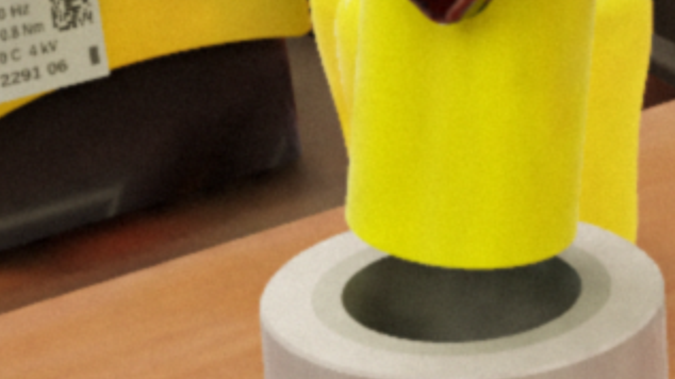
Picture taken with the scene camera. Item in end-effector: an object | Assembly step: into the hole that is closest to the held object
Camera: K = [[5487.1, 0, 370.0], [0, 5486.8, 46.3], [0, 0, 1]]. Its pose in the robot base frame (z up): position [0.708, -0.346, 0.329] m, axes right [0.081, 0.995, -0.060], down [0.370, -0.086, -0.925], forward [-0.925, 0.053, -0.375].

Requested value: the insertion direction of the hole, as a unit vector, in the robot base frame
[0.00, 0.00, -1.00]
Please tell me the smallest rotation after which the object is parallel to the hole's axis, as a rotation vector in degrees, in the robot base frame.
[7, 1, 0]
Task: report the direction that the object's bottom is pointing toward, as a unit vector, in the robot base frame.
[0.02, -0.12, -0.99]
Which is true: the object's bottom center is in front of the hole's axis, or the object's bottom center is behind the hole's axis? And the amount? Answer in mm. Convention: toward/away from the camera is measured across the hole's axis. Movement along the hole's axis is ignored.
Behind, 3.2 mm
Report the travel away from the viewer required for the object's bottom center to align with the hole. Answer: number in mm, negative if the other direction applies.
-3.2
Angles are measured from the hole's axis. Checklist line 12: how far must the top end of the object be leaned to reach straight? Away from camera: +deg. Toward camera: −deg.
-2°
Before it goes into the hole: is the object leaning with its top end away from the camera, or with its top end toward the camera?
away
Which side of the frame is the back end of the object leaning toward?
Right
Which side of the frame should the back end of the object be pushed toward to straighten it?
Left
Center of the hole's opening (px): (461, 291)
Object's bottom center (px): (461, 225)
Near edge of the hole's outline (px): (464, 342)
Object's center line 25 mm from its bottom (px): (474, 40)
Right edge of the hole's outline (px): (582, 283)
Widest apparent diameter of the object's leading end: 232 px
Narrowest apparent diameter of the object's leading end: 87 px
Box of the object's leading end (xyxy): [345, 182, 576, 270]
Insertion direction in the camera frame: [0.06, 0.93, 0.38]
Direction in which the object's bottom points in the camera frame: [-0.06, 0.94, 0.34]
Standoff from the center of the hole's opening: 7.6 mm
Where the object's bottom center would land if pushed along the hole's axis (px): (464, 280)
